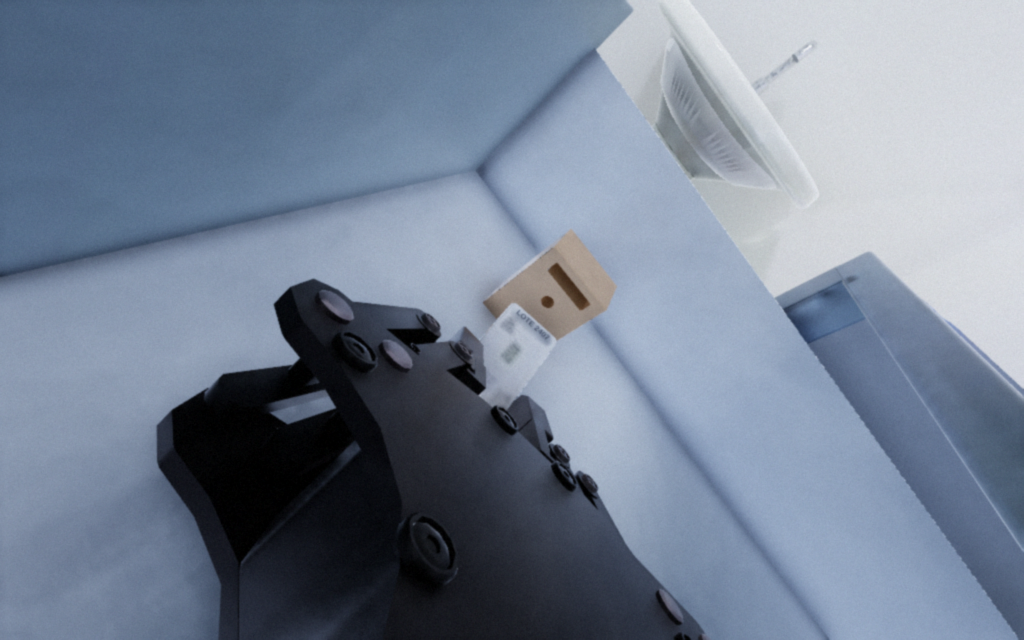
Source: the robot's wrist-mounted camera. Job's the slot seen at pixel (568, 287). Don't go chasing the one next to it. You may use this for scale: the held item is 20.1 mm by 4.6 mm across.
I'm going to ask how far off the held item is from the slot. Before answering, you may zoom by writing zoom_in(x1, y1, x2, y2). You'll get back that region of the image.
zoom_in(470, 200, 670, 400)
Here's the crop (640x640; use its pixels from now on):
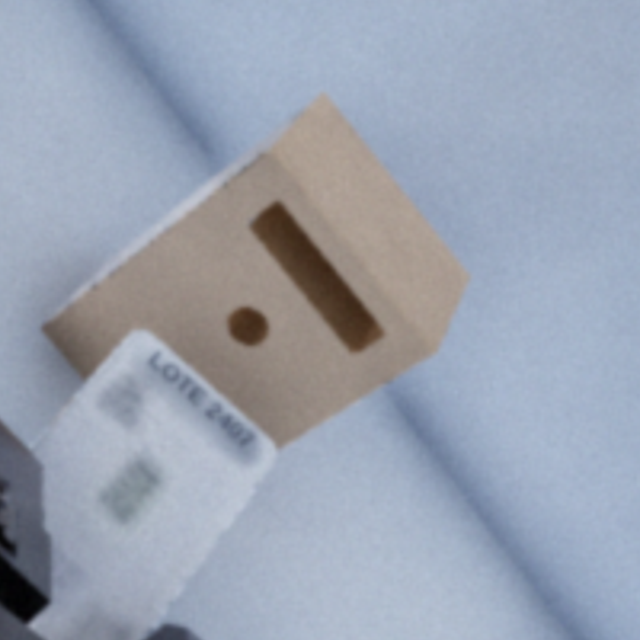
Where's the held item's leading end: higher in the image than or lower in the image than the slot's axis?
lower
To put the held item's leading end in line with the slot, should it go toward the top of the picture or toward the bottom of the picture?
up
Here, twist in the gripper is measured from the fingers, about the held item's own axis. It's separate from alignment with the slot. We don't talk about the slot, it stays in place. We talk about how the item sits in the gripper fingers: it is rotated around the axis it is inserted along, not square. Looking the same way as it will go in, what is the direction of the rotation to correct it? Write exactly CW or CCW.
CW
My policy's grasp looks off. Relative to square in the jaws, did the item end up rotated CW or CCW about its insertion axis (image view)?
CCW
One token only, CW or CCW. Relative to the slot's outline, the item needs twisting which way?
CW
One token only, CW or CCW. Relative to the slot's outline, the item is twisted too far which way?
CCW
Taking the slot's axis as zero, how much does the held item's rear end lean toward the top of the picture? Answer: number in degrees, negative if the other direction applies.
-18
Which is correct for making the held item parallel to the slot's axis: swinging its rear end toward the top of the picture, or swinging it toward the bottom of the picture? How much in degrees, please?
18° up
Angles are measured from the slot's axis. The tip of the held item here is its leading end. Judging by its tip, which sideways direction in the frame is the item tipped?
Right
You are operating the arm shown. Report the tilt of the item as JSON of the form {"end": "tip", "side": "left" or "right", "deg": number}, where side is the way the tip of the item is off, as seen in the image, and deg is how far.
{"end": "tip", "side": "right", "deg": 13}
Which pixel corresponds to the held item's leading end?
[204, 393]
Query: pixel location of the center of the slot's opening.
[316, 278]
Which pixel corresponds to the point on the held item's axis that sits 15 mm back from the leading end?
[126, 490]
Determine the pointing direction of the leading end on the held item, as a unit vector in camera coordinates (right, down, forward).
[0.55, -0.64, 0.55]
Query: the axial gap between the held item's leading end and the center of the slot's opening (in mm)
28.1
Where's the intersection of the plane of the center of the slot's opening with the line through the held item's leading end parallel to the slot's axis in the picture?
[278, 291]
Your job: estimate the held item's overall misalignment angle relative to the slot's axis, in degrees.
23
